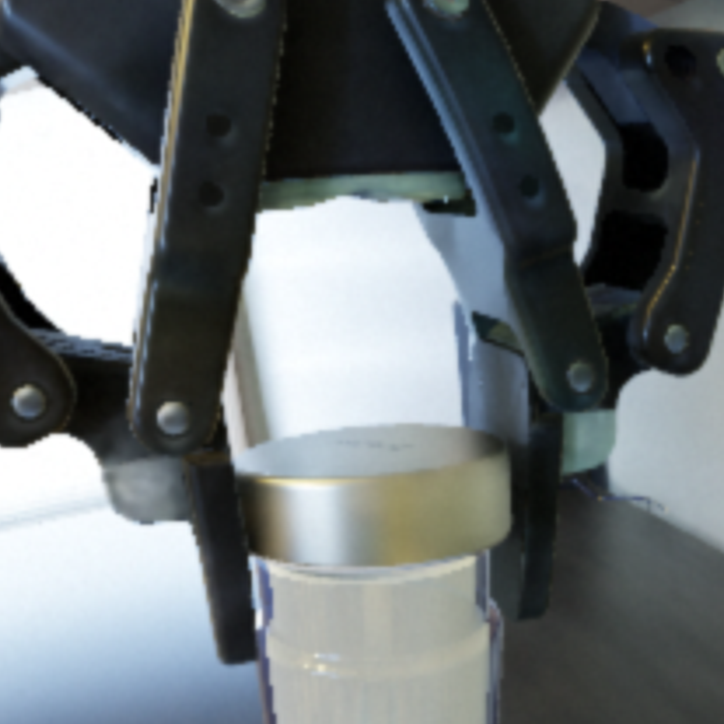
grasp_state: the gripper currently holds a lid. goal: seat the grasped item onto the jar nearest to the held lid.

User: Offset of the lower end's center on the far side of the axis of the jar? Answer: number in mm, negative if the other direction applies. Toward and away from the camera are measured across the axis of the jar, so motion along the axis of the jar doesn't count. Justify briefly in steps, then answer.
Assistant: Lower end at [375, 527], jar at [375, 607]
Gap along the axis ≈ 14.7 mm
Pushed straight on, it lands at [381, 609]
Its miss has a component of 1.5 px towards the camera
Scale that way ≈ 2.3 px/mm
Offset = 1.5 / 2.3 = 0.7 mm
=> -0.7
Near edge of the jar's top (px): [378, 664]
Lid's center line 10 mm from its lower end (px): [369, 468]
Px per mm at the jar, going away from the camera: 2.3
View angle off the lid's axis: 74°
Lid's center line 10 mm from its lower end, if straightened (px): [369, 468]
